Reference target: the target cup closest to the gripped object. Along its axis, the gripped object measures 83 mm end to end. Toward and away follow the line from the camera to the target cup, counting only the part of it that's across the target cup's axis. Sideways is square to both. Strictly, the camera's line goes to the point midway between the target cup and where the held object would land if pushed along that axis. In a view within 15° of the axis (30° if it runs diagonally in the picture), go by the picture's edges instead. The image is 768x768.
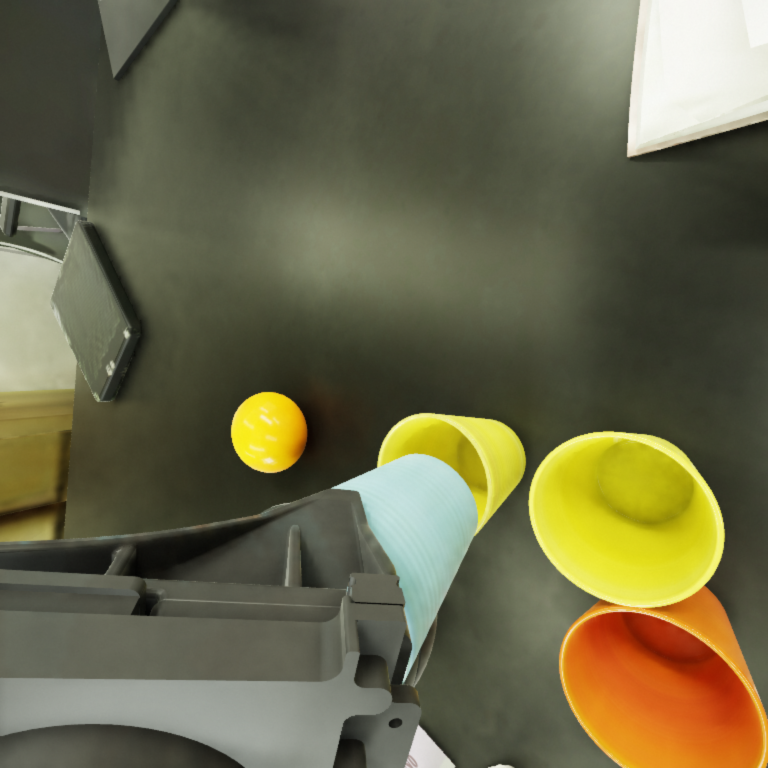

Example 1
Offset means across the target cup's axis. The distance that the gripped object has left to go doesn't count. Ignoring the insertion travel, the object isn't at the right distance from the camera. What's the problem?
It's too close to the camera.
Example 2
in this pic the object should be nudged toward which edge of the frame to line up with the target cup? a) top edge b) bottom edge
a
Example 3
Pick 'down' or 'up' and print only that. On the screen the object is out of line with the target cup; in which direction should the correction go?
up
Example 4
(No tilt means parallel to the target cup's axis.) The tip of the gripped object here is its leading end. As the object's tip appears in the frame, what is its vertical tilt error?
Tip tilted up
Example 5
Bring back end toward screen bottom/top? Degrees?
Toward screen top, 13°
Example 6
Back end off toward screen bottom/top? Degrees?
Toward screen bottom, 13°
